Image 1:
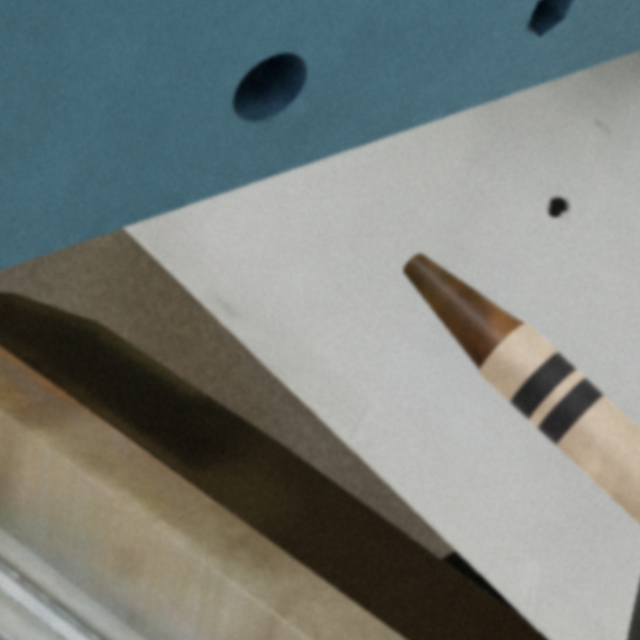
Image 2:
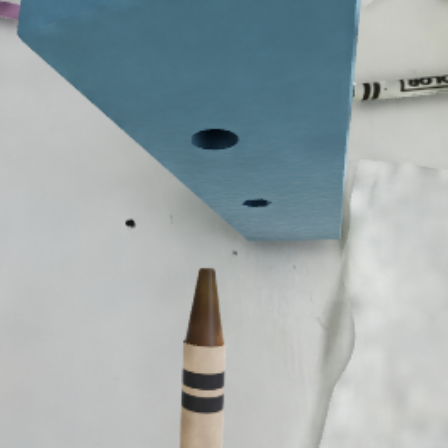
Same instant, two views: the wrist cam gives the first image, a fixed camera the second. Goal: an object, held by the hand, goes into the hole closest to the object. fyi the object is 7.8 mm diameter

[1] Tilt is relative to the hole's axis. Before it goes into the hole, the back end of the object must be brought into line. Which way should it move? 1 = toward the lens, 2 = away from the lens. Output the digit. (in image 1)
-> 1

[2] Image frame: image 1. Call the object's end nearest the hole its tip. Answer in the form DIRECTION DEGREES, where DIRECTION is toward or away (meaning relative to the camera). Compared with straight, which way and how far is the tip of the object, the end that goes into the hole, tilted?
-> toward 6

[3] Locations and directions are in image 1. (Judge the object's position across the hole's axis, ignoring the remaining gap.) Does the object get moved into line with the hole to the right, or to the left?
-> right

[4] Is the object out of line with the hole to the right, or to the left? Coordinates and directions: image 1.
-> left

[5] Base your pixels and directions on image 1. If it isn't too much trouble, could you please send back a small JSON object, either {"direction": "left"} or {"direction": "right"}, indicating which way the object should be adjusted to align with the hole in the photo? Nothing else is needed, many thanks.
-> {"direction": "right"}

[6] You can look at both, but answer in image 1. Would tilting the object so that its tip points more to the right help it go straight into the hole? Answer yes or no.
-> yes

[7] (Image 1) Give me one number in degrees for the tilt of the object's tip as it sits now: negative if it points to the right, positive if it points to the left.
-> +4°

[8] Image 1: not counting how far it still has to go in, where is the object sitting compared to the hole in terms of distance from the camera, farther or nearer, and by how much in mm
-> nearer, 1.6 mm

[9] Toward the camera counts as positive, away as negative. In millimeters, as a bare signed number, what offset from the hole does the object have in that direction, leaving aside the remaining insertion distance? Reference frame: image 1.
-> 1.6

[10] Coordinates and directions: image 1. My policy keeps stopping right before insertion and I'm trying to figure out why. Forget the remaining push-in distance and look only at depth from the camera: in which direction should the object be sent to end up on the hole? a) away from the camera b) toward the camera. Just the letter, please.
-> a
